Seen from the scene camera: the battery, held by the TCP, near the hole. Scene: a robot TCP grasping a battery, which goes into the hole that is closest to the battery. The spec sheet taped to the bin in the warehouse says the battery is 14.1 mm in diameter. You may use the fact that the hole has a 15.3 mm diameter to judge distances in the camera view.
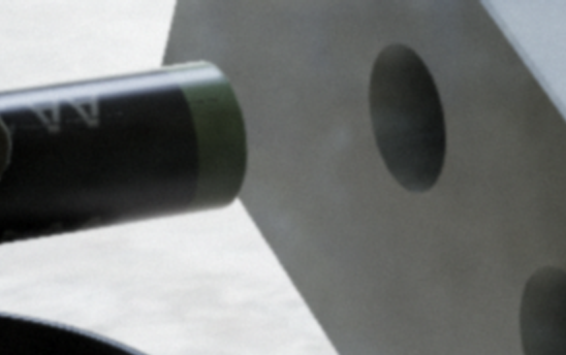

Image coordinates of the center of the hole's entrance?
(406, 118)

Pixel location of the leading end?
(226, 132)

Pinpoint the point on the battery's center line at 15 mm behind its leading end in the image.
(84, 154)

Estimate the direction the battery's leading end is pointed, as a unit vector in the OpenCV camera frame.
[0.88, -0.17, 0.45]

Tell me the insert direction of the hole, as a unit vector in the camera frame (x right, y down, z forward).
[0.87, -0.21, 0.45]

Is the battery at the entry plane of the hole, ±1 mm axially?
No

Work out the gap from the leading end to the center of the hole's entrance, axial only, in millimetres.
24.8

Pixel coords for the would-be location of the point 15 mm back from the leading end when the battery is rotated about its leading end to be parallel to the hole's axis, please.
(86, 160)

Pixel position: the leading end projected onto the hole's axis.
(189, 161)

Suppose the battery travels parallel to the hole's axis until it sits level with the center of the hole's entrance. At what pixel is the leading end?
(448, 89)

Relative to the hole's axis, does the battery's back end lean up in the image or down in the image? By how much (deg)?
2.3° up

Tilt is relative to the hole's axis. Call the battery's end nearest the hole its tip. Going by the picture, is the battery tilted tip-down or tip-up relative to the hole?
tip-down

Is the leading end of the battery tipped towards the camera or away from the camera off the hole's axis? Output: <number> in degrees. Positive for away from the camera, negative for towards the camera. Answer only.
-0.2

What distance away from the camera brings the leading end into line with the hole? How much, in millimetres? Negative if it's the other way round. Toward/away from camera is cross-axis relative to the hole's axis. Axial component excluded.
9.6

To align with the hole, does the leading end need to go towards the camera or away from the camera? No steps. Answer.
Away
